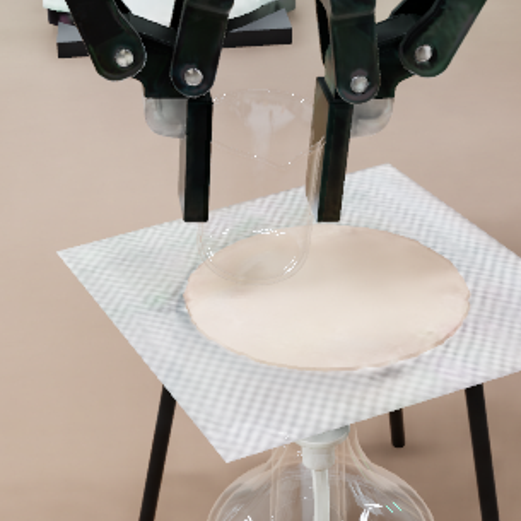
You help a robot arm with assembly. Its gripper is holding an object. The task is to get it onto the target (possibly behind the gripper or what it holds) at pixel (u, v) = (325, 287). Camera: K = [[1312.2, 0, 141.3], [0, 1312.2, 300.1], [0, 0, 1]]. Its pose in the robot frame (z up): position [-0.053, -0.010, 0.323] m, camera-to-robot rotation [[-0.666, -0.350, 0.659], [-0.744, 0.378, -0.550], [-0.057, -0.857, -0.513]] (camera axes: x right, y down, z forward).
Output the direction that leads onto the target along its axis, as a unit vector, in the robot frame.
[0.00, 0.00, -1.00]

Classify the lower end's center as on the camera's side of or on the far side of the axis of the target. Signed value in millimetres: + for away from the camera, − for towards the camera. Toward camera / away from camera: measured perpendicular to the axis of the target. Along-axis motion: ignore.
9.7

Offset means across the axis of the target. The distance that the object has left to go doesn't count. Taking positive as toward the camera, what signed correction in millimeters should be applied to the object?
+9.7 mm

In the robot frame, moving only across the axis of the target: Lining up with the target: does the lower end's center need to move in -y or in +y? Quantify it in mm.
8.0 mm -y

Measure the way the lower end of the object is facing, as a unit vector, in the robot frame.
[0.15, -0.03, -0.99]

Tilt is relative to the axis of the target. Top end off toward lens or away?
toward

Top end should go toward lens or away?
away

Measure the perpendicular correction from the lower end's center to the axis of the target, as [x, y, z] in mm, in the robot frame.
[-23.1, -8.0, 0.0]

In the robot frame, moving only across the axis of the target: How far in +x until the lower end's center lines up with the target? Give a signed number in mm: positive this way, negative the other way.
-23.1
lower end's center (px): (251, 259)
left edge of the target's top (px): (185, 287)
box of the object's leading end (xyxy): [202, 231, 300, 289]
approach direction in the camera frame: [0.06, 0.86, 0.51]
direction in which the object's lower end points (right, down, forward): [-0.02, 0.79, 0.62]
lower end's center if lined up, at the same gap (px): (325, 275)
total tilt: 9°
